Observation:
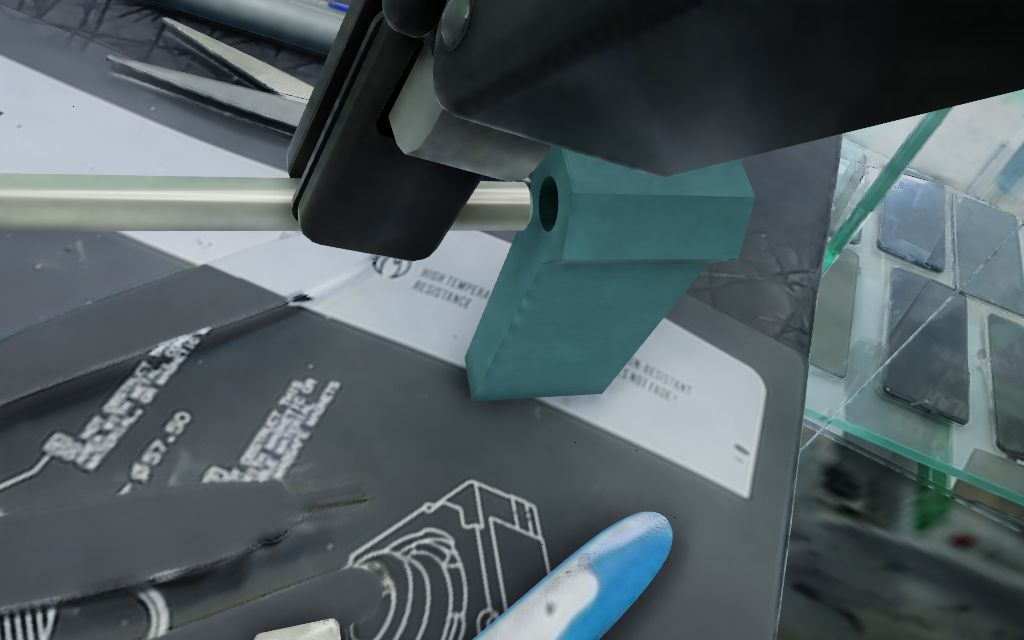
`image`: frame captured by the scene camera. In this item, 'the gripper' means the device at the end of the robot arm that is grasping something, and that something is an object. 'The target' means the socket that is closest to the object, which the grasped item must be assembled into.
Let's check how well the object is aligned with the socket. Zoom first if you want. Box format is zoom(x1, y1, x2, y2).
zoom(470, 150, 590, 270)
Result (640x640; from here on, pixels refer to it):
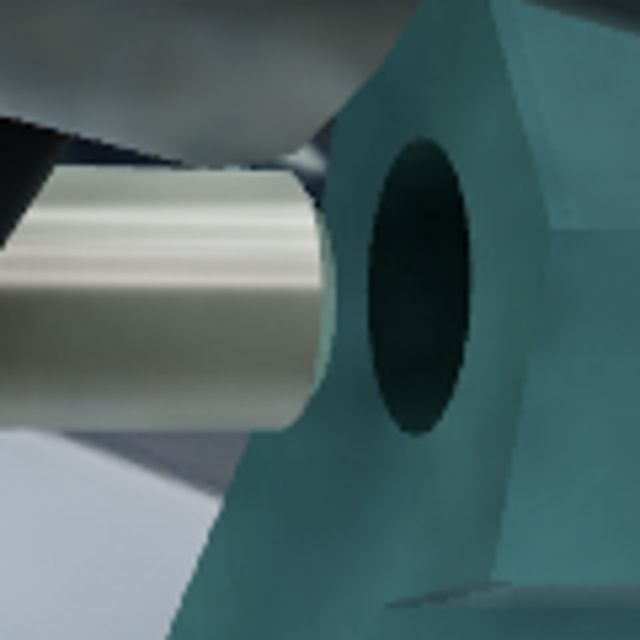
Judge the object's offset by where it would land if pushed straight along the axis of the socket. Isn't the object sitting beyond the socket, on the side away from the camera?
No
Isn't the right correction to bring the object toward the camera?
No
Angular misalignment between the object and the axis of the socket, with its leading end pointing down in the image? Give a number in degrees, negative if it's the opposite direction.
-1
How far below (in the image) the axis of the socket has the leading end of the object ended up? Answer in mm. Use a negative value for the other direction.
0
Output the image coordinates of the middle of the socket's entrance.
(417, 287)
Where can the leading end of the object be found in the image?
(303, 300)
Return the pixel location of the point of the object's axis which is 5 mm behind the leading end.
(148, 299)
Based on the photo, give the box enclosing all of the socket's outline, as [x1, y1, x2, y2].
[367, 136, 471, 437]
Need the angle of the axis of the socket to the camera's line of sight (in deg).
69
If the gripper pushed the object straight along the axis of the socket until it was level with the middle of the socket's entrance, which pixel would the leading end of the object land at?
(458, 303)
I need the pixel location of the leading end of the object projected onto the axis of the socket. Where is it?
(266, 284)
